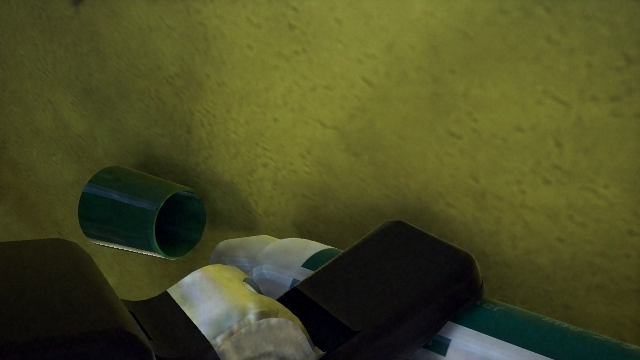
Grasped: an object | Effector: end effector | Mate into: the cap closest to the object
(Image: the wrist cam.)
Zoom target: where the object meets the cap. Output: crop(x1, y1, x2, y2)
crop(100, 70, 380, 350)
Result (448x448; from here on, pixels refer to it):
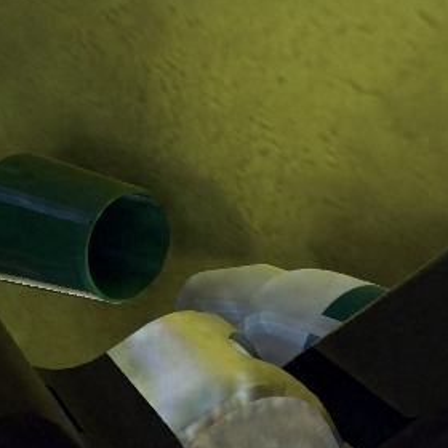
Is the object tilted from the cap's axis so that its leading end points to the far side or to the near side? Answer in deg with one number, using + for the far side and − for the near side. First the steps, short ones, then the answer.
Leading end at [201, 302]
10 mm back along its center line: [252, 322]
If it were straight, that would be at [262, 320]
The difference has a component of 8.0 px to the near side
At about 5.01 px/mm, that's 8.0 / 5.01 = 1.6 mm
Its tail end leans asin(1.6 / 10) = 9° that way, so its leading end points to the far side
Final answer: 9
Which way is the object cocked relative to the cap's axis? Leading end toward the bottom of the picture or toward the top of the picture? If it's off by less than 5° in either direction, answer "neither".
neither
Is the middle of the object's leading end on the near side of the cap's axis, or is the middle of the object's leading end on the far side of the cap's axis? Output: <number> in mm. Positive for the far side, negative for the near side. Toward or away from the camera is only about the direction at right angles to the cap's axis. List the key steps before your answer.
Leading end at [201, 302], cap at [129, 246]
Gap along the axis ≈ 15.1 mm
Pushed straight in, it lands at [117, 278]
Its miss has a component of 1.9 px to the near side
Scale that way ≈ 5.29 px/mm
Offset = 1.9 / 5.29 = 0.4 mm
Final answer: -0.4
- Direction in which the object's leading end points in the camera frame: [-0.70, -0.17, 0.69]
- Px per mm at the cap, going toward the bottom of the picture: 7.5
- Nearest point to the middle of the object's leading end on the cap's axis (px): [213, 268]
